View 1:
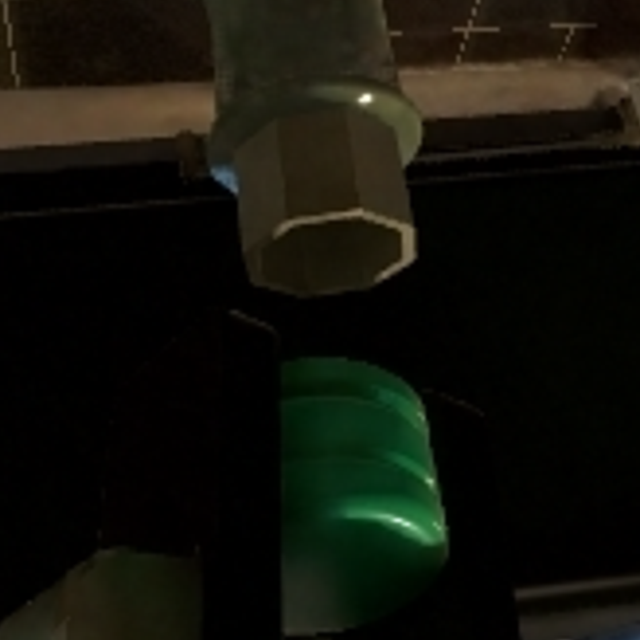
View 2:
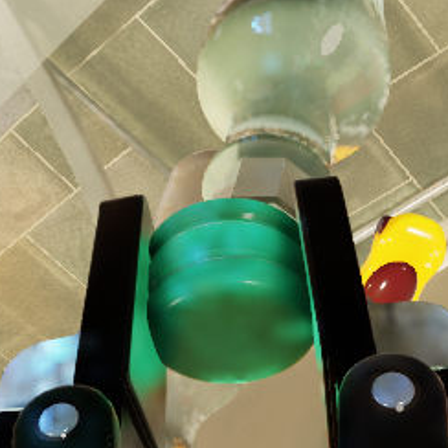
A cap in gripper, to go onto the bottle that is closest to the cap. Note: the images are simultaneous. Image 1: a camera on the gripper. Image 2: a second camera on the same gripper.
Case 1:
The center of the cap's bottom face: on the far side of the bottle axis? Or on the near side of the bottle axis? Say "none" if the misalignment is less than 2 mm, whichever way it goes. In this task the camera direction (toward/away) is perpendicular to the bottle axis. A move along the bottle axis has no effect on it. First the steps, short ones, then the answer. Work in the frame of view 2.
View 2: leading end at (228, 255), bottle at (259, 240)
View 1: leading end at (308, 428), bottle at (330, 256)
Let g be the gap along the axis, d the offset away from view 2's camera, and s the offset to the right in view 2
s ≈ -4.6 mm
In view 2 it looks 3.3 mm out along the axis: 0.62 g + 0.79 d + 0.02 s = 3.3
In view 1 it looks 18.1 mm out along the axis: 0.89 g - 0.22 d - 0.39 s = 18.1
Solving: g = 16.2 mm, d = -8.4 mm
Answer: near side
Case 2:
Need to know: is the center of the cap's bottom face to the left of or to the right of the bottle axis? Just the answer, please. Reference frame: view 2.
left
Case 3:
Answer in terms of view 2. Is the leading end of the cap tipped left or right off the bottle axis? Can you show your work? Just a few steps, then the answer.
Leading end at (228, 255)
10 mm back along its center line: (230, 304)
If it were straight, that would be at (217, 297)
The difference has a component of 13.9 px right
At about 6.69 px/mm, that's 13.9 / 6.69 = 2.1 mm
Its rear end leans asin(2.1 / 10) = 12° that way, so its leading end points left
Answer: left
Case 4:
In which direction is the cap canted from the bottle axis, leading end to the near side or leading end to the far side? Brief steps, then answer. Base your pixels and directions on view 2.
Leading end at (228, 255)
10 mm back along its center line: (230, 304)
If it were straight, that would be at (217, 297)
The difference has a component of 5.7 px to the far side
At about 4.89 px/mm, that's 5.7 / 4.89 = 1.2 mm
Its rear end leans asin(1.2 / 10) = 7° that way, so its leading end points to the near side
Answer: near side
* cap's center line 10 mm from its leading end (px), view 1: (317, 513)
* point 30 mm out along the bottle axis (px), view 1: (369, 532)
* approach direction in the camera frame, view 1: [-0.12, -0.77, 0.62]
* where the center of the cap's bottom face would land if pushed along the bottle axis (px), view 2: (242, 198)
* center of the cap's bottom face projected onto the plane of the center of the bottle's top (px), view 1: (293, 293)
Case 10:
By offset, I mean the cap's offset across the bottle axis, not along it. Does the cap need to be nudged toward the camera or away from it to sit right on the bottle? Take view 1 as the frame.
Toward it
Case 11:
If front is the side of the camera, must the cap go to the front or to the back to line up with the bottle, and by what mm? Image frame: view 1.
To the front, 8.3 mm.
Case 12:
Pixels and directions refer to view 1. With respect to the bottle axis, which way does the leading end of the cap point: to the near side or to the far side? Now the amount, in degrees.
far side, 14°
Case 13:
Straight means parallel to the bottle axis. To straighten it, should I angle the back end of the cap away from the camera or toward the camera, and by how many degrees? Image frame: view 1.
Away from the camera, 14 degrees
